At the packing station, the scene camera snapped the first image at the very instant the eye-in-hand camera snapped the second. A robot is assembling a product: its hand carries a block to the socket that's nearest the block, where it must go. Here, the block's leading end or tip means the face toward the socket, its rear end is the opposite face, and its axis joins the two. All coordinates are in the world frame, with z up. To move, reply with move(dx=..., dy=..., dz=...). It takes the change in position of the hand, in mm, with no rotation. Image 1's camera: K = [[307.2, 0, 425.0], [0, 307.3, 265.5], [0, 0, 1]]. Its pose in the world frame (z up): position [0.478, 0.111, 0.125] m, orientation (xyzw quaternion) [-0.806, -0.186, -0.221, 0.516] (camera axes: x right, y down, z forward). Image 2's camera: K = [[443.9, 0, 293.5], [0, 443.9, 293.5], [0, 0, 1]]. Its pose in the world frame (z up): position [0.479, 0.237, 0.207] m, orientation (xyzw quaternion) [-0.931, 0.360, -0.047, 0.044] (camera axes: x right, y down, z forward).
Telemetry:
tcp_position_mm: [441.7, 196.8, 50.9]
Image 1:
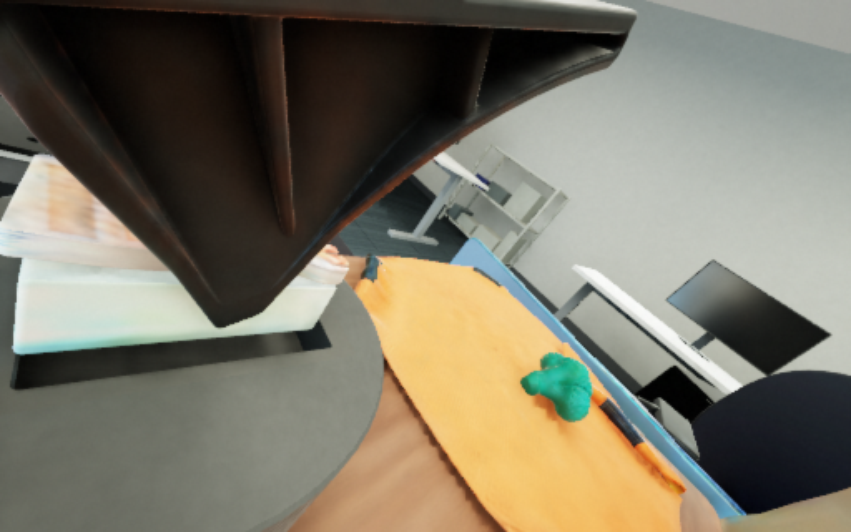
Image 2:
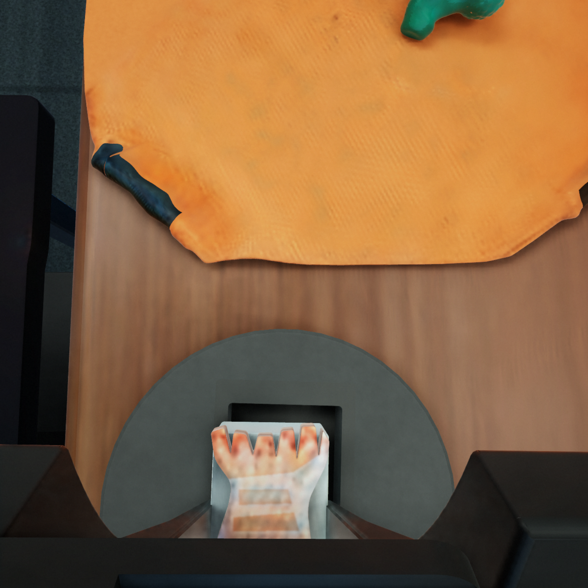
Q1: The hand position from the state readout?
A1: [441.7, 196.8, 50.9]

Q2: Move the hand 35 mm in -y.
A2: move(dx=0.0, dy=-35.0, dz=0.0)
